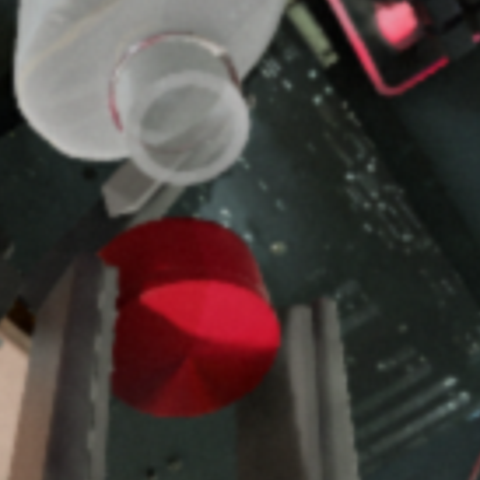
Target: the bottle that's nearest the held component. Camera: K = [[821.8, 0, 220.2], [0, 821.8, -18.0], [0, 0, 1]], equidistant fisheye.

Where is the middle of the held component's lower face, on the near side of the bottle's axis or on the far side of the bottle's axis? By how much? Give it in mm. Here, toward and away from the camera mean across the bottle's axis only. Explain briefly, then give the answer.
Leading end at (172, 288), bottle at (187, 129)
Gap along the axis ≈ 28.9 mm
Pushed straight on, it lands at (151, 204)
Its miss has a component of 61.1 px to the far side
Scale that way ≈ 4.3 px/mm
Offset = 61.1 / 4.3 = 14.2 mm
Answer: far side, 14.2 mm

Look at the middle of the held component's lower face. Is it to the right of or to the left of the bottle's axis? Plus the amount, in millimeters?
left, 11.5 mm

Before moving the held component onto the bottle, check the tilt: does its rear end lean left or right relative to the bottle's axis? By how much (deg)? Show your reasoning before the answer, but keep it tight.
Leading end at (172, 288)
10 mm back along its center line: (181, 324)
If it were straight, that would be at (182, 324)
The difference has a component of 0.6 px left
At about 6.09 px/mm, that's 0.6 / 6.09 = 0.1 mm
Its rear end leans asin(0.1 / 10) = 1° that way, so its leading end points right
Answer: left, 1°
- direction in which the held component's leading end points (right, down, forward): [-0.20, -0.28, 0.94]
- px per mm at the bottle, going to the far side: 4.5
